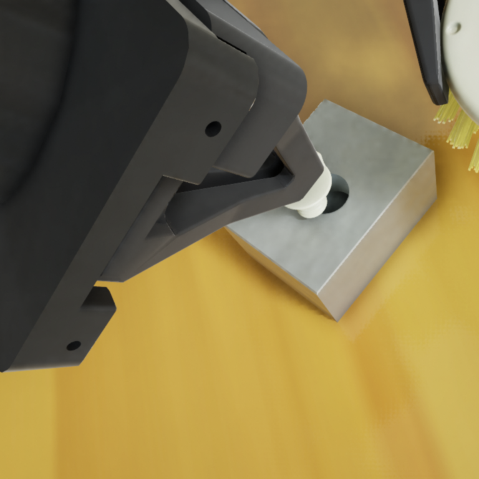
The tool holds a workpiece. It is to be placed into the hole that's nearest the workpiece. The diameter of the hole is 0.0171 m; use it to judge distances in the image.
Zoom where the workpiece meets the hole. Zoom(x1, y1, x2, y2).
zoom(260, 140, 380, 260)
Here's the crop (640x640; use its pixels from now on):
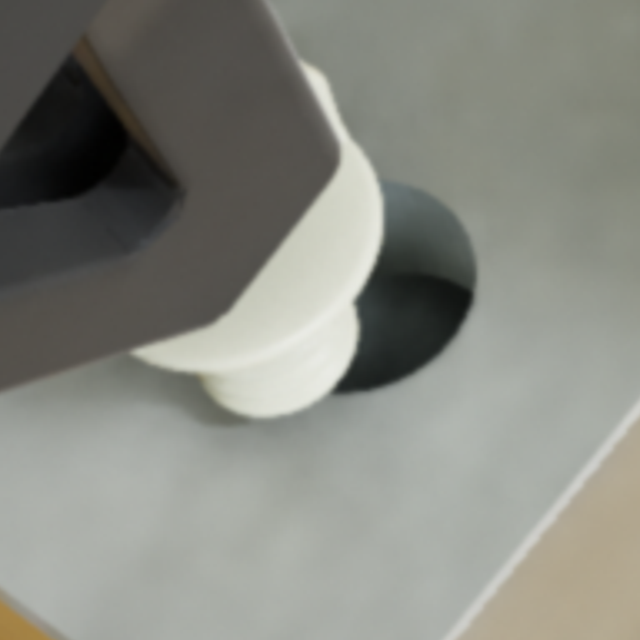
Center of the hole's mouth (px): (354, 285)
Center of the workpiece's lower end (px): (279, 350)
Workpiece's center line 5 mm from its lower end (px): (263, 314)
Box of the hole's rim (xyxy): [236, 180, 475, 393]
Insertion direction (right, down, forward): [0.35, 0.40, 0.85]
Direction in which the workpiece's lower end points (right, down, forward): [0.34, 0.44, 0.83]
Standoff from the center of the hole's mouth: 4 mm
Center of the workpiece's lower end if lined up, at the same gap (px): (343, 261)
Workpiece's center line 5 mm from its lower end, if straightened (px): (262, 317)
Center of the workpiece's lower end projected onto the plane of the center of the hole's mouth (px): (291, 372)

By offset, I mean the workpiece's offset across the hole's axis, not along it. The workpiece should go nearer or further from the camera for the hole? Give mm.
Further, 4 mm.

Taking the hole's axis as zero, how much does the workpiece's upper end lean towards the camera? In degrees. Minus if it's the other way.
-2

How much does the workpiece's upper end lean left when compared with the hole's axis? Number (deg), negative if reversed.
-2
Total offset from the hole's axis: 8 mm
